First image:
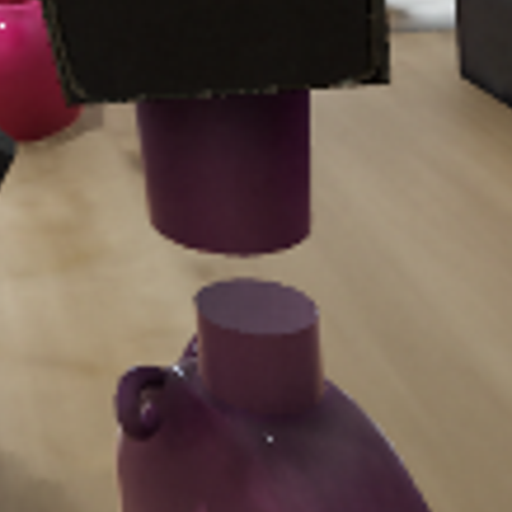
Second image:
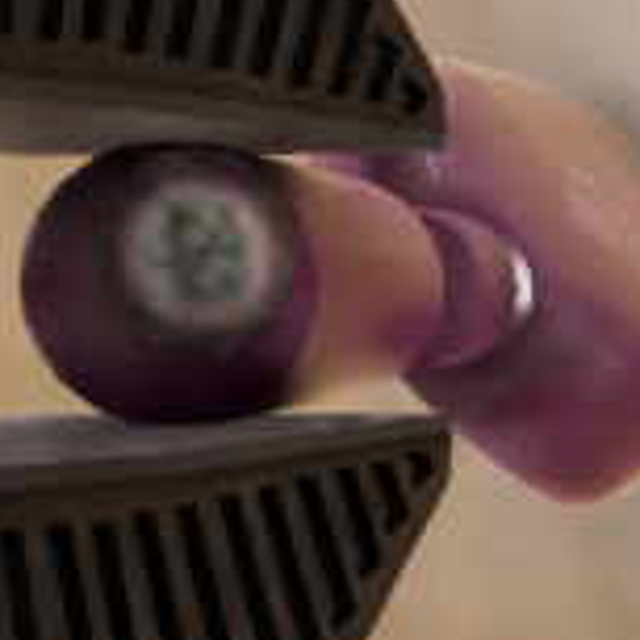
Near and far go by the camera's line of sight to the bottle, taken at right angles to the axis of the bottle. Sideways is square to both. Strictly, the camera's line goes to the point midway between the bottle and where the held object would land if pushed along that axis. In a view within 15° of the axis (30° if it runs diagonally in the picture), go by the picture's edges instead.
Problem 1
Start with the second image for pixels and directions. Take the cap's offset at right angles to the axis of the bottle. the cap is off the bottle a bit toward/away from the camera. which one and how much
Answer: away, 1.9 mm

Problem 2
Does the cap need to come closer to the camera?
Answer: Yes.

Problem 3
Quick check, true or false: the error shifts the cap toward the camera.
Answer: False
